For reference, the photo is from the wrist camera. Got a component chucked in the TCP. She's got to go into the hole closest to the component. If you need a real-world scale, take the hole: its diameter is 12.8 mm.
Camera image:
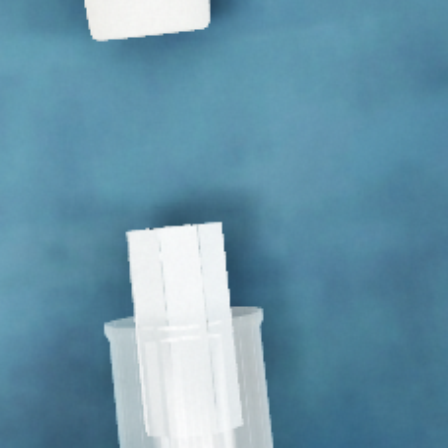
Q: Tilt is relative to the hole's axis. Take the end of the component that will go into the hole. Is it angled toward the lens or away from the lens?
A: Away from the lens
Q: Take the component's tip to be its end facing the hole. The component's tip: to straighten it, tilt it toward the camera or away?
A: Toward, by 9.9°.
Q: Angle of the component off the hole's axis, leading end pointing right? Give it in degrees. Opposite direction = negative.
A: 0.6
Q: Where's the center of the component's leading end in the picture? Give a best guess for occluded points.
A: [173, 227]
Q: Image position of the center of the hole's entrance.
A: [151, 33]
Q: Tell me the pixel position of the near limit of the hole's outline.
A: [151, 34]
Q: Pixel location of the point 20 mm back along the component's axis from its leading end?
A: [190, 390]
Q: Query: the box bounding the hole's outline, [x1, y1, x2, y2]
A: [98, 27, 202, 39]
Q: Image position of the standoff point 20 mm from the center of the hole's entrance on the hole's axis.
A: [169, 193]
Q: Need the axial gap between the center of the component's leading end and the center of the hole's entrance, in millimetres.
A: 24.2 mm
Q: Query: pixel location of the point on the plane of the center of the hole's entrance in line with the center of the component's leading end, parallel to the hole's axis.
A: [151, 33]
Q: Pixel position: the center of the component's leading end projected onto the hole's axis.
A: [173, 226]
